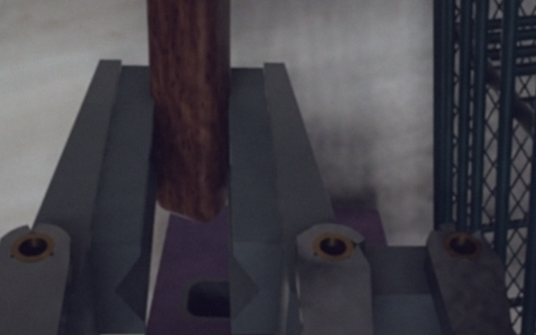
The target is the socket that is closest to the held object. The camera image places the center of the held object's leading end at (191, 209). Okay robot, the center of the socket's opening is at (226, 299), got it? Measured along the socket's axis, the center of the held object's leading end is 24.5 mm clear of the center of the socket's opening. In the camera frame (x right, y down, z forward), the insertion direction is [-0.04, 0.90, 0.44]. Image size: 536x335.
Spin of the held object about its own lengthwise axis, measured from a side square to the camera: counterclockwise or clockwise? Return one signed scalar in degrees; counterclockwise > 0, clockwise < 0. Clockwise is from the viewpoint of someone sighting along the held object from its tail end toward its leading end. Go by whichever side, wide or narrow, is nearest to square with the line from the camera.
-30.4
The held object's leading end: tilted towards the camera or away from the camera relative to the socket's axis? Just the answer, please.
away
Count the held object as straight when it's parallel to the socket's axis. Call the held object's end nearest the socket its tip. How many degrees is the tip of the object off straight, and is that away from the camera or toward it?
9.6°, away from the camera
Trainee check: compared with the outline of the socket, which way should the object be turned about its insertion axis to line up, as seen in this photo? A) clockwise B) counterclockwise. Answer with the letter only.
B
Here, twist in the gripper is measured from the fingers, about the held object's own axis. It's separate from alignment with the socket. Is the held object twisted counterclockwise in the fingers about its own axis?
no
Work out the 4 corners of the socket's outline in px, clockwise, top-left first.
(190, 280), (264, 282), (264, 318), (185, 316)
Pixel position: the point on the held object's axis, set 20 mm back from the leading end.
(190, 133)
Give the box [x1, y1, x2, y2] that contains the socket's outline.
[185, 280, 264, 318]
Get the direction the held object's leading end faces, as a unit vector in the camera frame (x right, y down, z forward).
[-0.05, 0.81, 0.58]
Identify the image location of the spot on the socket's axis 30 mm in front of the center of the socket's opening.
(227, 186)
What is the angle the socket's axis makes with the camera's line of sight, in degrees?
54.1
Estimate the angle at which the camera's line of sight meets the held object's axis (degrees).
50.9
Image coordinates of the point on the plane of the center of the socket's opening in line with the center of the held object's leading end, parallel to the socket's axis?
(192, 300)
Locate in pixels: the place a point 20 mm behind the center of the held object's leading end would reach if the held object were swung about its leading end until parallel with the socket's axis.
(191, 126)
